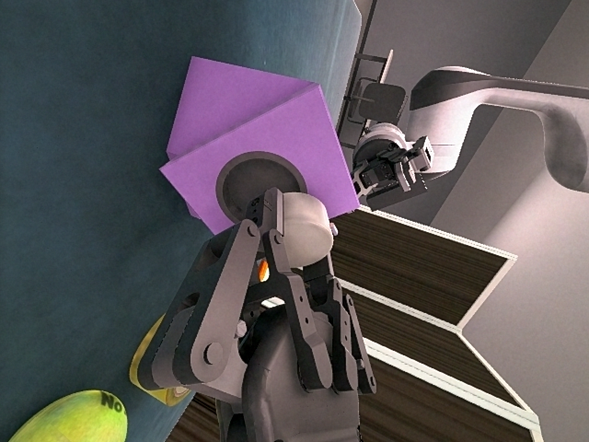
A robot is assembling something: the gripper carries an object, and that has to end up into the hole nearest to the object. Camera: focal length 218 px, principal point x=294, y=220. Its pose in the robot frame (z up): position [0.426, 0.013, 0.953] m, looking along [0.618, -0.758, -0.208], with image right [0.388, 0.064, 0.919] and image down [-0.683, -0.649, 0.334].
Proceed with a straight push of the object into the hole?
No. Tilt the object's tail end 5° left and 13° to the near side, pivoting on its leading end. Shift the object 24 mm left and 12 mm to the near side. Then guide it straight in.
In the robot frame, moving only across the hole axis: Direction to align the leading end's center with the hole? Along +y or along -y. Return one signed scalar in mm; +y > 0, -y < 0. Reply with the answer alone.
+13
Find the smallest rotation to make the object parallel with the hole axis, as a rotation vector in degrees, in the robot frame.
[-6, -4, -12]
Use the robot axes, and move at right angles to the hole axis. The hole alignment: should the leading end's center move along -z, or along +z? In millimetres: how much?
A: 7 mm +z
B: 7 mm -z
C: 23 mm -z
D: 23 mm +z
C
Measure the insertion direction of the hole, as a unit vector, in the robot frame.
[0.89, -0.27, -0.37]
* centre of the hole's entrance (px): x=262, y=196
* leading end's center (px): x=291, y=219
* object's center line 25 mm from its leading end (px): x=294, y=245
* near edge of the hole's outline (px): x=264, y=158
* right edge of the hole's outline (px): x=300, y=201
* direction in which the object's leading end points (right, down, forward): [-0.08, -0.73, 0.68]
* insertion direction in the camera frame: [-0.02, -0.56, 0.83]
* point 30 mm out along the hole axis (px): x=257, y=218
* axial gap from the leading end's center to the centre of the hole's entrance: 8 mm
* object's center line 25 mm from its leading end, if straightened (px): x=291, y=240
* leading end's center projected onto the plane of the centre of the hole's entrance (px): x=291, y=214
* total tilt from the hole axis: 14°
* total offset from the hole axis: 27 mm
